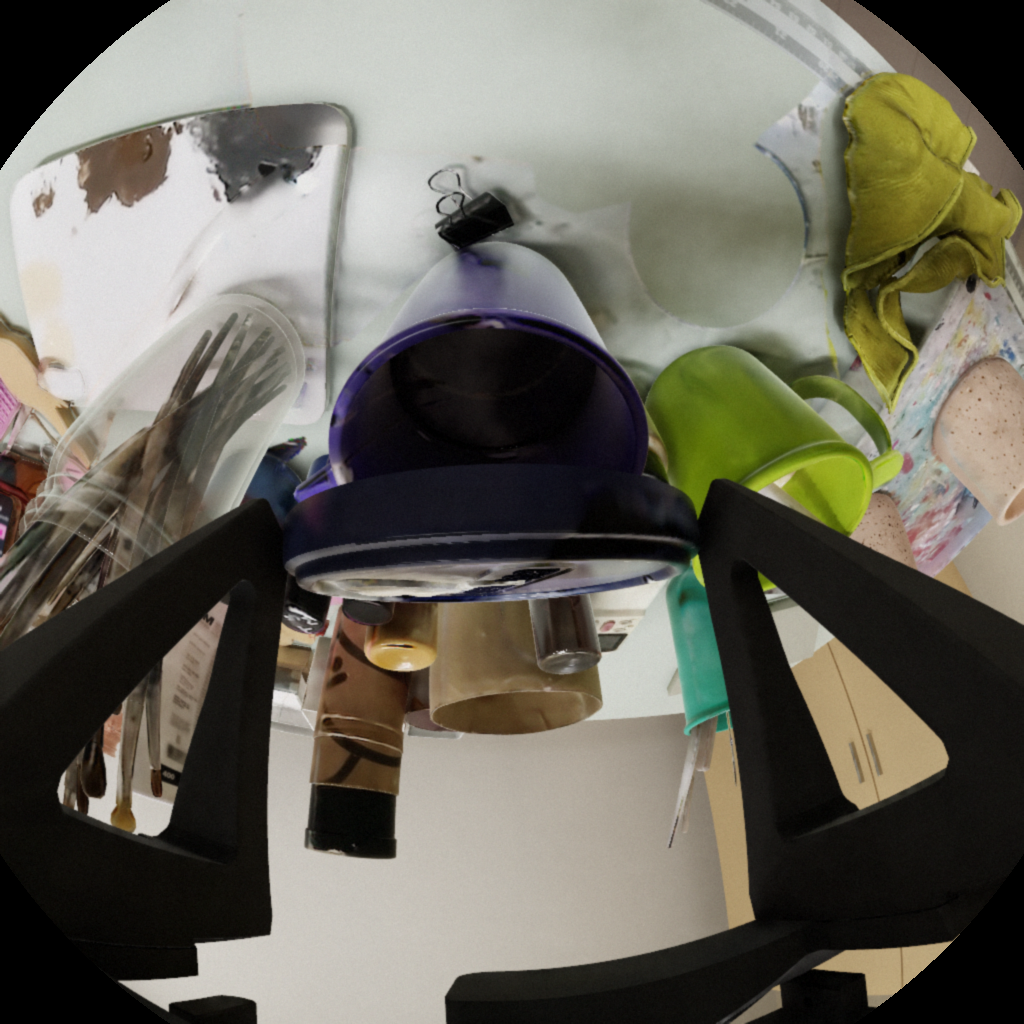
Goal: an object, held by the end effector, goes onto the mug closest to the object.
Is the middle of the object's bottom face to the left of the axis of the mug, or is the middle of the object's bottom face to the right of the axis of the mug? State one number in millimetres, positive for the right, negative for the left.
0
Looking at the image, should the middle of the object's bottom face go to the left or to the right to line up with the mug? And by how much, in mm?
0 mm
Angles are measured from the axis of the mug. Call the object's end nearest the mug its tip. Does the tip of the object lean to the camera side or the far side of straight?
It leans to the camera side, by 28°.
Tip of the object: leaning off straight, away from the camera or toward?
Toward
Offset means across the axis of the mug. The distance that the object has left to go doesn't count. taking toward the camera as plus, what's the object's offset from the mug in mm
+1 mm
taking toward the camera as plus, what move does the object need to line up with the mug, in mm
-1 mm
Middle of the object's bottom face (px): [492, 539]
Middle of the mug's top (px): [489, 470]
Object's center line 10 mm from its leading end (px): [495, 583]
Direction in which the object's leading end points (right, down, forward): [-0.05, -0.96, 0.26]
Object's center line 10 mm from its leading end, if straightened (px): [494, 575]
